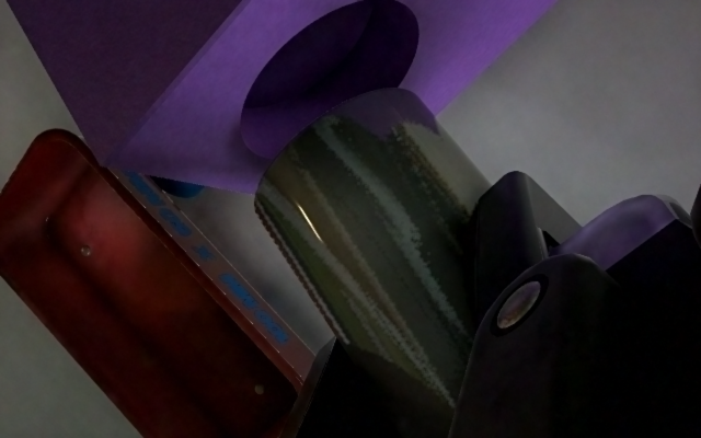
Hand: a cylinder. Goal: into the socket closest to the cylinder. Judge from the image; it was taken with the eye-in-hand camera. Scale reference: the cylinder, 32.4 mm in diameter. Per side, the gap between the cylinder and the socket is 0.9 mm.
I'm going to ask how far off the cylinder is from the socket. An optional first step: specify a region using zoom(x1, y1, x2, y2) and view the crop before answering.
zoom(130, 0, 560, 430)
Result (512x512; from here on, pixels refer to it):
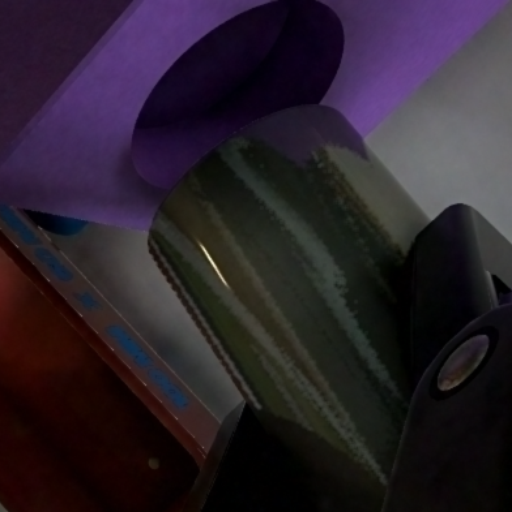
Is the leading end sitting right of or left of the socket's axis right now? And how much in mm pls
left, 6.5 mm
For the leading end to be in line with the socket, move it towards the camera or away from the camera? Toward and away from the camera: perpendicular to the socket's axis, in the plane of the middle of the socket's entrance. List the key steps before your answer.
Leading end at (249, 190), socket at (242, 102)
Gap along the axis ≈ 9.4 mm
Pushed straight in, it lands at (213, 142)
Its miss has a component of 12.9 px away from the camera
Scale that way ≈ 3.68 px/mm
Offset = 12.9 / 3.68 = 3.5 mm
Answer: towards
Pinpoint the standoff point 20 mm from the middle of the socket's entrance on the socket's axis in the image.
(326, 210)
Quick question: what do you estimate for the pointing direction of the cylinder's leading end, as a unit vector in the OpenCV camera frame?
[-0.55, -0.76, 0.35]
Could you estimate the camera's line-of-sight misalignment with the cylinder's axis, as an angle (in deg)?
65°
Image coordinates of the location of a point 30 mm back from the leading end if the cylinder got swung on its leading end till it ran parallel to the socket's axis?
(381, 365)
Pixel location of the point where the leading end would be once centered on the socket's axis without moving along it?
(280, 151)
